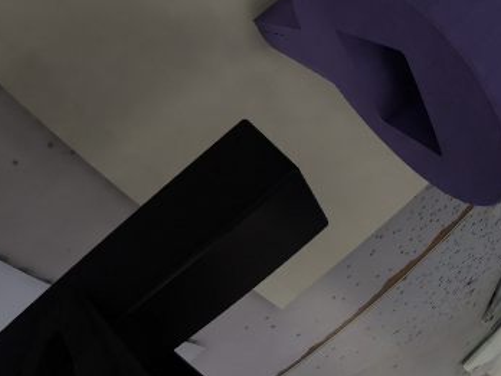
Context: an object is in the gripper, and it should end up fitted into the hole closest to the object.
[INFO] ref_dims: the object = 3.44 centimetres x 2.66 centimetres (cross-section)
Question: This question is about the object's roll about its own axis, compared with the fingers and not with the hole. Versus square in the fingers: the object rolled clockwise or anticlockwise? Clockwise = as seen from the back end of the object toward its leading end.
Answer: Clockwise

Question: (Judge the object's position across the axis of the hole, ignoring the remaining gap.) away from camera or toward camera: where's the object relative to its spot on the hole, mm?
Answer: away from camera, 15.9 mm

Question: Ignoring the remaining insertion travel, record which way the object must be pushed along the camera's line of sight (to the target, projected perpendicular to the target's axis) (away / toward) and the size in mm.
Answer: Toward, 15.9 mm

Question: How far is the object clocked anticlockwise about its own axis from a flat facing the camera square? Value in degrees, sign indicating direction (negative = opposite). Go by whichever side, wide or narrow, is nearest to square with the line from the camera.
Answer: 36

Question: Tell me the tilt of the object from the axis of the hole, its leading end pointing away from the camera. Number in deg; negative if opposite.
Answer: 3

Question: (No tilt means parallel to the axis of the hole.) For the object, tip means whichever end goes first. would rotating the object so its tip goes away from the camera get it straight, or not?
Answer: no

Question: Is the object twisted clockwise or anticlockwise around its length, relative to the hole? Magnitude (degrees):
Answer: 15 degrees clockwise

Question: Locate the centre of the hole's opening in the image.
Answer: (391, 92)

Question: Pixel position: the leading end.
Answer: (290, 172)

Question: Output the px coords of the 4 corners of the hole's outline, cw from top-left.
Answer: (333, 29), (403, 52), (443, 158), (382, 120)

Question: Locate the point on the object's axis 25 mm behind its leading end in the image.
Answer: (225, 227)

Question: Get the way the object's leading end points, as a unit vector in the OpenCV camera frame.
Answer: [0.76, -0.65, -0.02]

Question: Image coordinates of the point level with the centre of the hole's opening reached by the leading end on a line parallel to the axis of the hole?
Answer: (372, 99)
